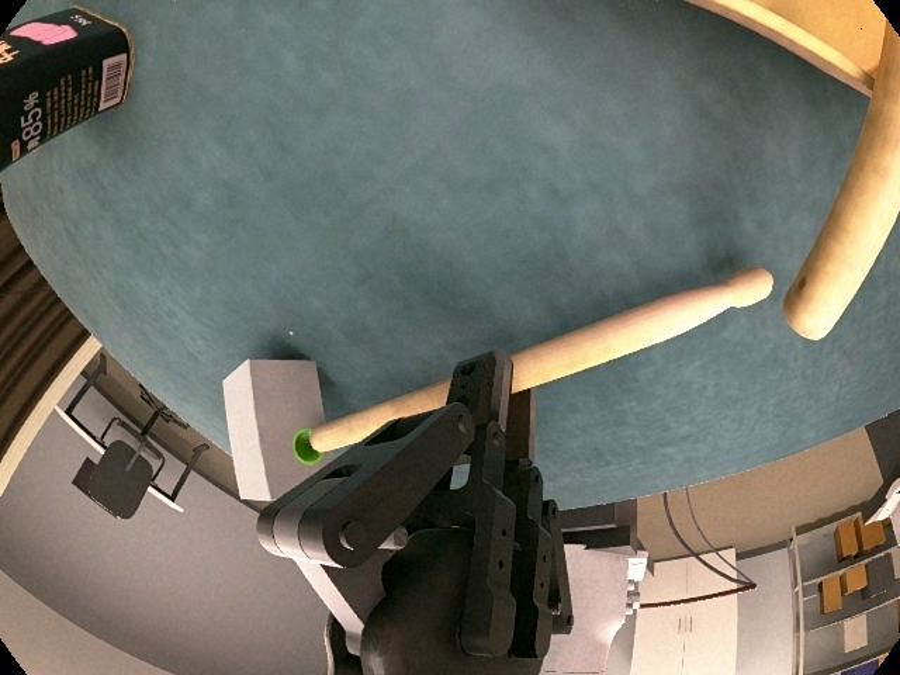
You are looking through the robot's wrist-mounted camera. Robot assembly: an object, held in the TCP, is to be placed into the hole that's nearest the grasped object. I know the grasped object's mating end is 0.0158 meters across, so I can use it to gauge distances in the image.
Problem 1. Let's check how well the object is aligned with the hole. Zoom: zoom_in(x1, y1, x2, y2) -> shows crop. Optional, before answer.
zoom_in(240, 360, 390, 510)
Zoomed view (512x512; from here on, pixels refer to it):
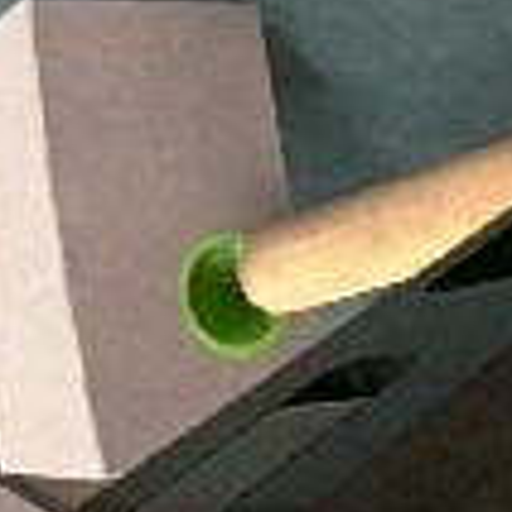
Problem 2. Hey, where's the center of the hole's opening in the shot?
x=233, y=294
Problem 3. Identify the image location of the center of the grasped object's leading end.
x=263, y=273
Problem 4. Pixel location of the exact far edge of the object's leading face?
x=292, y=266
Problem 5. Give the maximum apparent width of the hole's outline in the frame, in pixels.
106 px
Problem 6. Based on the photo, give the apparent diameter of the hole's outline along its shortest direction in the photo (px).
89 px
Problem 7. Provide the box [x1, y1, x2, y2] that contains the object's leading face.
[232, 235, 294, 312]
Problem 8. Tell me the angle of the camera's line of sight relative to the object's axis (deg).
39 degrees
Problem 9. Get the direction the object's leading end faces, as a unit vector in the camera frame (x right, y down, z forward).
[-0.83, 0.35, 0.44]
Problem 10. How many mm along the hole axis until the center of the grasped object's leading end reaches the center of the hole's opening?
2.5 mm
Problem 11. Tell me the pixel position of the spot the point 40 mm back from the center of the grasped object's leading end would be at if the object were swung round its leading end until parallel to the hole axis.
x=394, y=240
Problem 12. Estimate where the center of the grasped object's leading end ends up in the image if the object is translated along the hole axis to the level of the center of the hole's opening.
x=256, y=275
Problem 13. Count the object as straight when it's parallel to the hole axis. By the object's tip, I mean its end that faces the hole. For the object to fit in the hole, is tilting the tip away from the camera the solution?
Yes
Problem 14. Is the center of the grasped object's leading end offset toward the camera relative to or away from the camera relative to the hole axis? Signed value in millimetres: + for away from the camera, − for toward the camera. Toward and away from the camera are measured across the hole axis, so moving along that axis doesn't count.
5.6
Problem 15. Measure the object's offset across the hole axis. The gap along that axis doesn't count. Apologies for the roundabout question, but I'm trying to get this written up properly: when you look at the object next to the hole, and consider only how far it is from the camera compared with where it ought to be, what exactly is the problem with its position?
It's too far from the camera
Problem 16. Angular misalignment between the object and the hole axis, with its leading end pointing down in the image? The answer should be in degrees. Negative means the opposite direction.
2
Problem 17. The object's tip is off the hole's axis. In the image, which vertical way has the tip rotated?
Down
